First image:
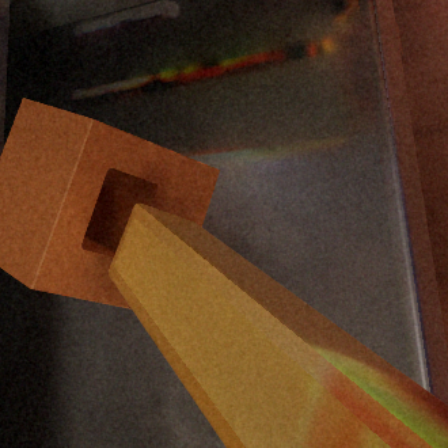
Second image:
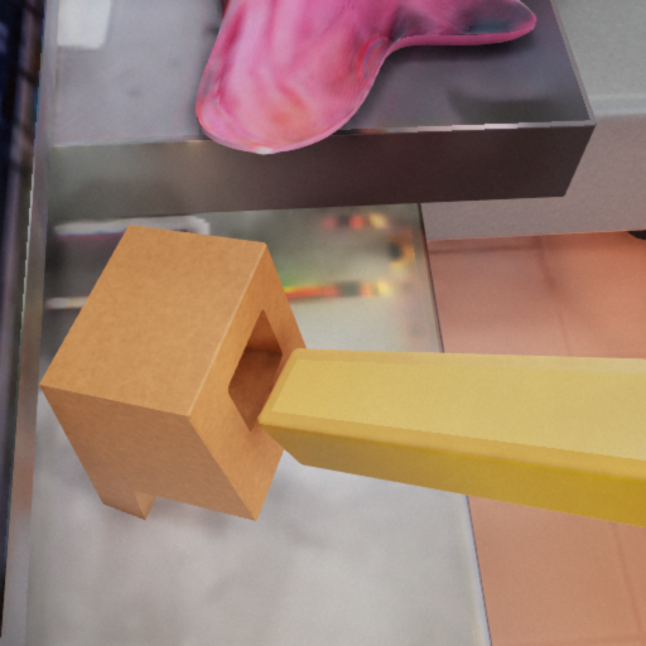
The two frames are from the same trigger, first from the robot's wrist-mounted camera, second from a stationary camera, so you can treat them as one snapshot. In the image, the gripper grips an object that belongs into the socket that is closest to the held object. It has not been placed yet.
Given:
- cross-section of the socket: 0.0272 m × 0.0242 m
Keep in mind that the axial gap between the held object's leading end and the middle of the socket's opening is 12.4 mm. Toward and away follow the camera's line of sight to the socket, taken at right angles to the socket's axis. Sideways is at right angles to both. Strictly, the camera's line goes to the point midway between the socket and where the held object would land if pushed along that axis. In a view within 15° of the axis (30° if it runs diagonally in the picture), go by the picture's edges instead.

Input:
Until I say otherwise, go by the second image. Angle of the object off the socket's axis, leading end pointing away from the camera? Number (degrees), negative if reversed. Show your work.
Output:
If it were straight, the object would be seen about 69° from end-on
It's seen about 48° from end-on
Its tail end leans 69 - 48 = 21° closer to the camera, so its leading end points farther from the camera
So: 21
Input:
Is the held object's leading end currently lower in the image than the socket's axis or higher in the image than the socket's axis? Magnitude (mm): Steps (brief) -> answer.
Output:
Leading end at [295, 406], socket at [256, 371]
Gap along the axis ≈ 12.4 mm
Pushed straight in, it lands at [254, 398]
Its miss has a component of 27.8 px down in the image
Scale that way ≈ 3.58 px/mm
Offset = 27.8 / 3.58 = 7.8 mm
So: 7.8 mm lower
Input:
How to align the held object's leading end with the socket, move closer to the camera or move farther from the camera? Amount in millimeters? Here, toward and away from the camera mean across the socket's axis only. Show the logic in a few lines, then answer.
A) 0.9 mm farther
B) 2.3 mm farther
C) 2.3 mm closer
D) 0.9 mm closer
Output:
The second image: leading end at [295, 406], socket at [256, 371]
The first image: leading end at [151, 247], socket at [121, 215]
Let g be the gap along the axis, d the offset away from the second image's camera, and s the offset downward in the second image
s ≈ 7.8 mm
In the second image it looks 12.2 mm out along the axis: 0.92 g + 0.4 d - 0.01 s = 12.2
In the first image it looks 5.3 mm across the axis (down is positive): -0.54 d + 0.84 s = 5.3
Solving: g = 12.3 mm, d = 2.3 mm
So: C
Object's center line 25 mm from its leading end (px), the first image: [179, 276]
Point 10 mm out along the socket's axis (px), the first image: [140, 224]
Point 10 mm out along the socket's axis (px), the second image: [289, 377]
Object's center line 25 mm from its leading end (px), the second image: [366, 414]
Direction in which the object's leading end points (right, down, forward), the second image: [-0.76, -0.01, 0.65]
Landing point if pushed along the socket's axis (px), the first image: [127, 236]
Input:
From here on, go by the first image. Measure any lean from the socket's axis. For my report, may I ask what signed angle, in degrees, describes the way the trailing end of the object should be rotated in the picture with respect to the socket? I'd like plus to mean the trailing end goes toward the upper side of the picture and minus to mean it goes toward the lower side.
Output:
+8°
